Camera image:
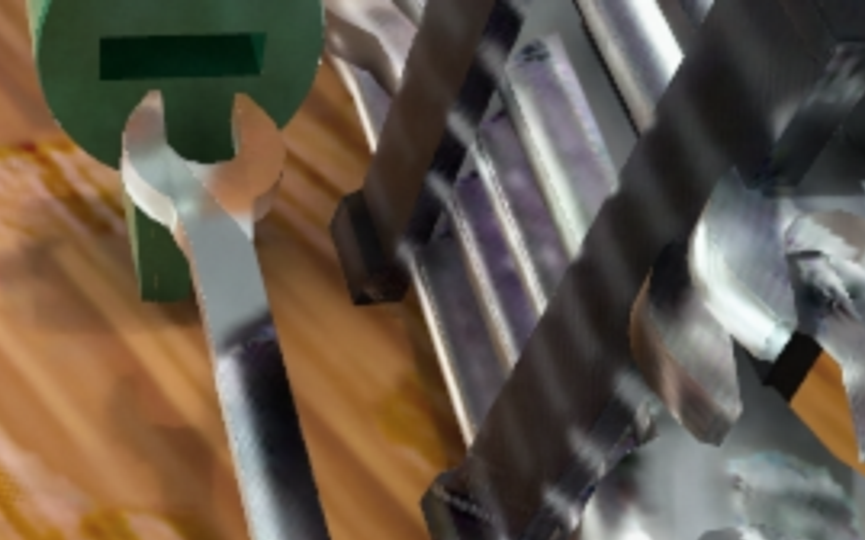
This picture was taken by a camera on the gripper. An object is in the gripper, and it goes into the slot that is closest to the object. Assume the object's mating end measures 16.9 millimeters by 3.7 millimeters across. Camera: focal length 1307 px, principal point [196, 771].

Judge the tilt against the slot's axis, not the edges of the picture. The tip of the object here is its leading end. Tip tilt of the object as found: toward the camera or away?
As found, the tip is tilted 6° toward the camera.
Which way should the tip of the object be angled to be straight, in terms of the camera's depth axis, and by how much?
Away from the camera, 6°
